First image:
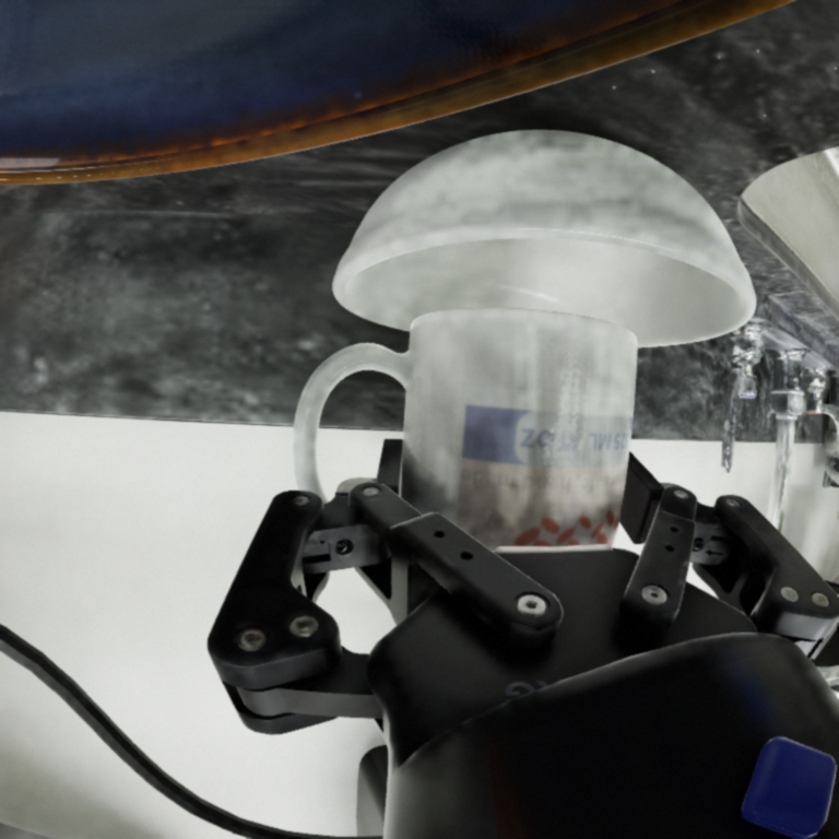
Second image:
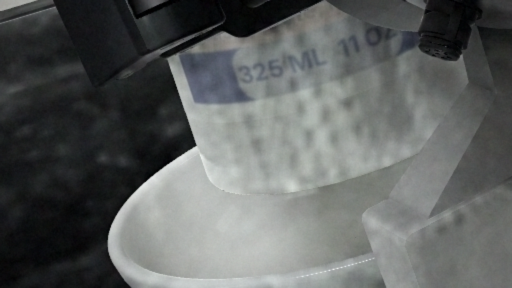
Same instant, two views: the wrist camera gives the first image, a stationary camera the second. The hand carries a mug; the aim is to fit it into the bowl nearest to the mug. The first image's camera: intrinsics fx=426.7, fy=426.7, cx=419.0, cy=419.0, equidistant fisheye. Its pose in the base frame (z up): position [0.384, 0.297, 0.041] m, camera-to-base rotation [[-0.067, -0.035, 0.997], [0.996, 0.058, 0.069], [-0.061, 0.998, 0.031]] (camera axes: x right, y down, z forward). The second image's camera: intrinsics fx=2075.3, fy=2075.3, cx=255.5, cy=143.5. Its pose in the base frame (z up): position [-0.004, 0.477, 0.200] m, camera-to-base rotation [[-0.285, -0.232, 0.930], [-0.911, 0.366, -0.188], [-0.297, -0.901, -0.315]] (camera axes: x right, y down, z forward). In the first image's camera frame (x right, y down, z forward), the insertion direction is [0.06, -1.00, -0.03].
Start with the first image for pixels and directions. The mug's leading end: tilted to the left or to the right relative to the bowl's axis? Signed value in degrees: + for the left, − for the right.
-1
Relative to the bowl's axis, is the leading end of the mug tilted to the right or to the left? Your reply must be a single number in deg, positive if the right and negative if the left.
1
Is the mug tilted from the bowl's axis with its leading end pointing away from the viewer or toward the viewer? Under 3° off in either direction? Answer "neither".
neither
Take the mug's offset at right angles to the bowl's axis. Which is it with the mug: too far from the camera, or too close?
Too far from the camera, 7.7 mm.
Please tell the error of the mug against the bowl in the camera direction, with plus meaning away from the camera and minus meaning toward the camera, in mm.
+7.7 mm
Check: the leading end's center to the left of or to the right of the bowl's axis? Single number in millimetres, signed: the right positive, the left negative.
-7.0
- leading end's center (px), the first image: (524, 330)
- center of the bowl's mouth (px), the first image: (544, 316)
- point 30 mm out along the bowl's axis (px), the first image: (540, 403)
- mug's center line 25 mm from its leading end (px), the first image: (519, 399)
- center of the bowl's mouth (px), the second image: (349, 161)
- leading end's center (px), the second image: (347, 135)
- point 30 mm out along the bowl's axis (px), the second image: (317, 62)
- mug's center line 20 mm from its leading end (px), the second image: (326, 69)
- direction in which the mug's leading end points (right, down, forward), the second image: [0.30, 0.91, 0.28]
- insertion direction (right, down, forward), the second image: [0.30, 0.90, 0.32]
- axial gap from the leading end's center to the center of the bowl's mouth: 3.9 mm
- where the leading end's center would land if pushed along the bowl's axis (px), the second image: (351, 148)
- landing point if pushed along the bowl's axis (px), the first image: (524, 320)
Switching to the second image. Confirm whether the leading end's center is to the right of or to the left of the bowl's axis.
right
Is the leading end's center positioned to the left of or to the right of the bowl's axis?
right
